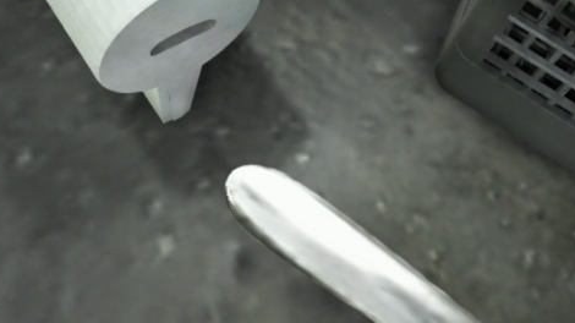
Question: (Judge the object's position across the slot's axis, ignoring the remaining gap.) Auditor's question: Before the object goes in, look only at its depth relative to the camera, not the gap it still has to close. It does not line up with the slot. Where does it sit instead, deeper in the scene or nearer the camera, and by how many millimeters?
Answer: Nearer the camera, 5 mm

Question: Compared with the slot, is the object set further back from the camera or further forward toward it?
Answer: Further forward

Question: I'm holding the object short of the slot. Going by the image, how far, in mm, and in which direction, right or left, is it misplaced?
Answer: 7 mm, left

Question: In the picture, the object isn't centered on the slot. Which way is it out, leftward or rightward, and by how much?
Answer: Leftward, 7 mm

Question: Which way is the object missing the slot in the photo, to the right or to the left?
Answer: It's missing it to the left.

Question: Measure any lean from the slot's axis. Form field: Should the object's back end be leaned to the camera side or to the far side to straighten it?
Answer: The back end should be leaned 6° to the camera side.

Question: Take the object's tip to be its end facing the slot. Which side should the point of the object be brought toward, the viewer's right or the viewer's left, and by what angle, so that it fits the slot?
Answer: The viewer's right, 19°

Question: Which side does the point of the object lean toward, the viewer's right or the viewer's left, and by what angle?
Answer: The viewer's left, 19°

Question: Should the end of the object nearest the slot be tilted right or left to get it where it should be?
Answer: right
